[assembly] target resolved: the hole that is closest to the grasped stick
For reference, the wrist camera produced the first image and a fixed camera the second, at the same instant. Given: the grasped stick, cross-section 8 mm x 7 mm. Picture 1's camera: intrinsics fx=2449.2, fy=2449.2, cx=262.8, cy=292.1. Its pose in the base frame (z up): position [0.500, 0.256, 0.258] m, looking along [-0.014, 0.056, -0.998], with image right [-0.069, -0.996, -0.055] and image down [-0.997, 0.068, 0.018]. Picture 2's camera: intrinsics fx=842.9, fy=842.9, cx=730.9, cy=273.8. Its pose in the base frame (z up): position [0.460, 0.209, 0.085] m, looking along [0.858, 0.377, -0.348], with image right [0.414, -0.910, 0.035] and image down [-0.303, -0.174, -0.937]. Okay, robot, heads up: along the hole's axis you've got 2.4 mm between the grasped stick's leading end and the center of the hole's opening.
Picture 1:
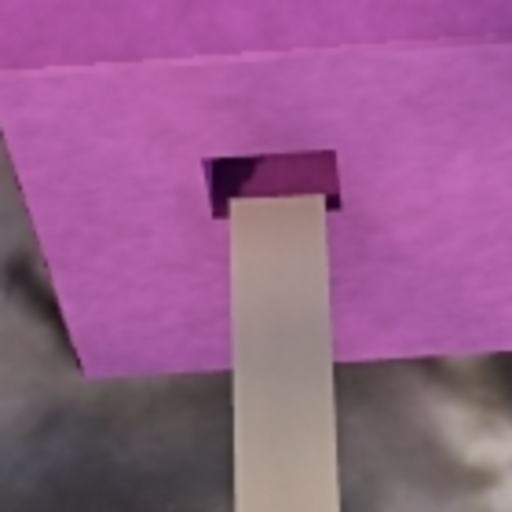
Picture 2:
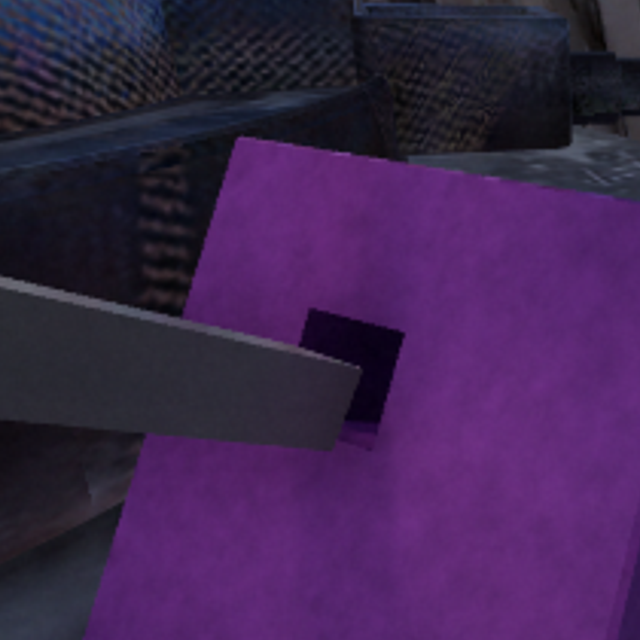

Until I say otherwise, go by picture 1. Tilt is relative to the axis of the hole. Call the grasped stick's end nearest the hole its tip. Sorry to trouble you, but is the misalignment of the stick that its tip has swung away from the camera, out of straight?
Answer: Yes
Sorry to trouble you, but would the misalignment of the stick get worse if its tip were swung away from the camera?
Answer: Yes
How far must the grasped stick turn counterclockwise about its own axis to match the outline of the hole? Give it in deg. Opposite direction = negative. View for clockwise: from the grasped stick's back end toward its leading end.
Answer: 2
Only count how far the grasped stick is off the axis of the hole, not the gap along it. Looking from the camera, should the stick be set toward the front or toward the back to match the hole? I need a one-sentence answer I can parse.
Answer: It should be set toward the front.
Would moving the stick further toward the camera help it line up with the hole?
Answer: Yes
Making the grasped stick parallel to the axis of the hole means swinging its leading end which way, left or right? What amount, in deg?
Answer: 0°
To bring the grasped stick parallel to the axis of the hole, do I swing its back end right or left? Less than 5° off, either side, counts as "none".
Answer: none
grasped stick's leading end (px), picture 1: [278, 220]
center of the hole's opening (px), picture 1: [273, 185]
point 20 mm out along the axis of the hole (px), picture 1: [281, 397]
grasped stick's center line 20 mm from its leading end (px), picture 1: [285, 425]
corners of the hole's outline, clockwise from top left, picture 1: [201, 159], [335, 149], [342, 210], [213, 219]
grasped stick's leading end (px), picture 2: [313, 397]
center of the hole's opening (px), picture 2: [339, 376]
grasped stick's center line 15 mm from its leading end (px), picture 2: [140, 367]
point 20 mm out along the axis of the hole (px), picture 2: [101, 355]
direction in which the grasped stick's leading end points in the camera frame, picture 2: [0.33, 0.26, 0.91]
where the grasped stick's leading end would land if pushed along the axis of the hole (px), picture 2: [336, 398]
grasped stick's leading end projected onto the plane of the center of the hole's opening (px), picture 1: [277, 195]
